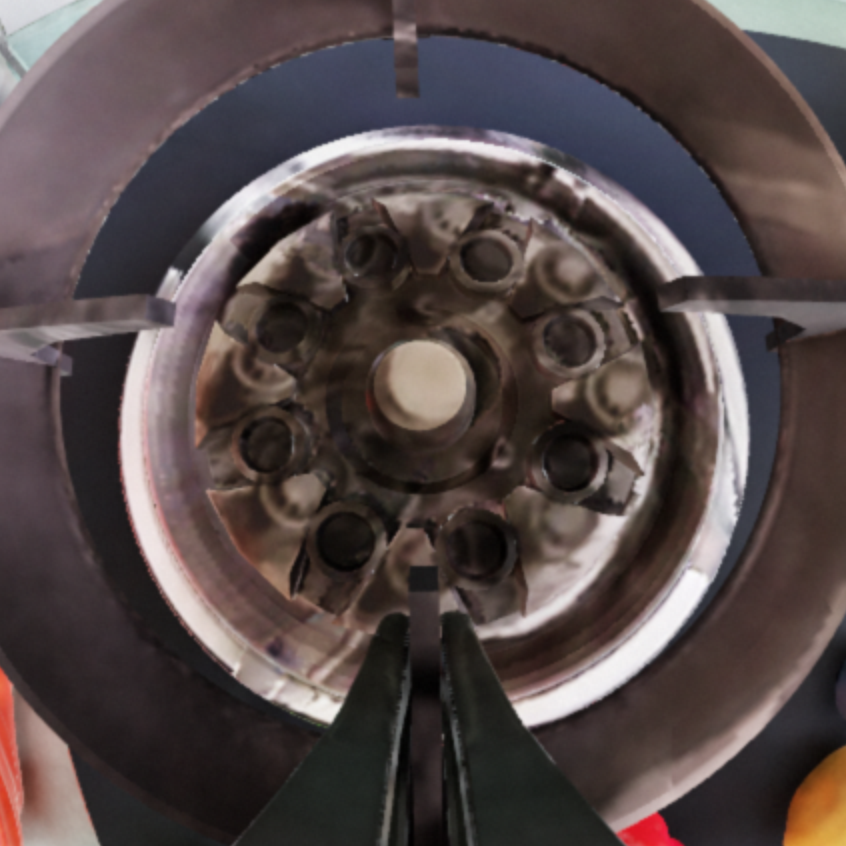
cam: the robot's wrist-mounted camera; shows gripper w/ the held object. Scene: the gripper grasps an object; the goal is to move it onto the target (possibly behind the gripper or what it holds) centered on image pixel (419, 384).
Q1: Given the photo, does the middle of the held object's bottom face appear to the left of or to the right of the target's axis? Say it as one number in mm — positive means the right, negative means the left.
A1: 0.6
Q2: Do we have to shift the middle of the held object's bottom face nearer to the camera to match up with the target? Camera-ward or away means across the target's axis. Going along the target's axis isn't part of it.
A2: Yes
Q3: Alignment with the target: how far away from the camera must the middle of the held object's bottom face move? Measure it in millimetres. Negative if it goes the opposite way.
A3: -4.4
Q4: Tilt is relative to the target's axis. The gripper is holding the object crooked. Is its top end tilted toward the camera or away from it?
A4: toward
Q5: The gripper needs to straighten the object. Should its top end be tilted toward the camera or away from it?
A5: away
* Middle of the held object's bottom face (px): [418, 352]
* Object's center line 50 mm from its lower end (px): [414, 285]
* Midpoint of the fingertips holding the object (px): [425, 633]
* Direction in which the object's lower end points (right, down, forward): [0.04, 0.15, 0.99]
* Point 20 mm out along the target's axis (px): [417, 363]
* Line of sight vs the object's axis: 12.5 degrees
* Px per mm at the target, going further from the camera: 3.4
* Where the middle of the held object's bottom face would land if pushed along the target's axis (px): [420, 369]
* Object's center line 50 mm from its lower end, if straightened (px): [408, 257]
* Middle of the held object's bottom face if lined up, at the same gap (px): [417, 368]
